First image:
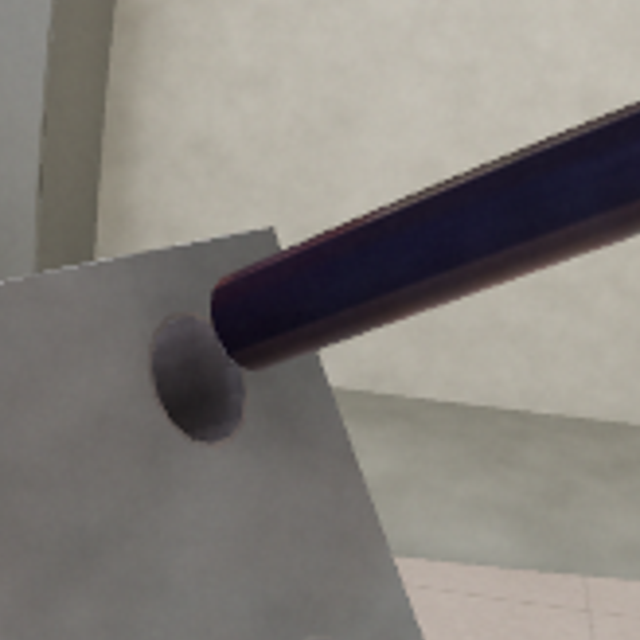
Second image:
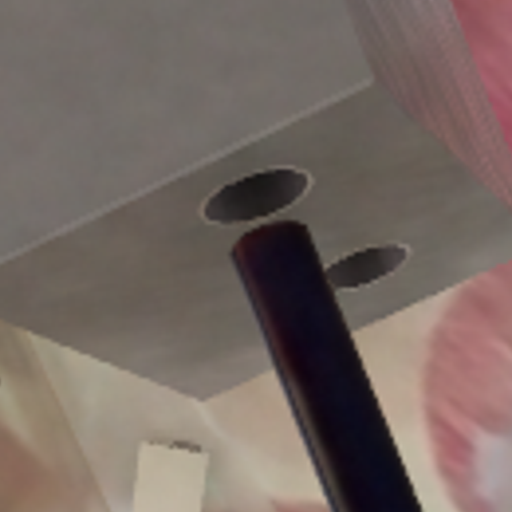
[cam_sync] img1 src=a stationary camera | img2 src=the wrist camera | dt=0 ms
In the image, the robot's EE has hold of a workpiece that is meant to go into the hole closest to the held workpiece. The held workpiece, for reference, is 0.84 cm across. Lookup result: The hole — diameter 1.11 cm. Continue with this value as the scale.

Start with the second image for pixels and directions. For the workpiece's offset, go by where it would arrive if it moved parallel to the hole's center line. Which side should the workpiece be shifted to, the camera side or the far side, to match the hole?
The far side, 3 mm.
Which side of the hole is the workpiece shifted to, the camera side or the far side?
The camera side, 3 mm.
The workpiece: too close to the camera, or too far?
Too close
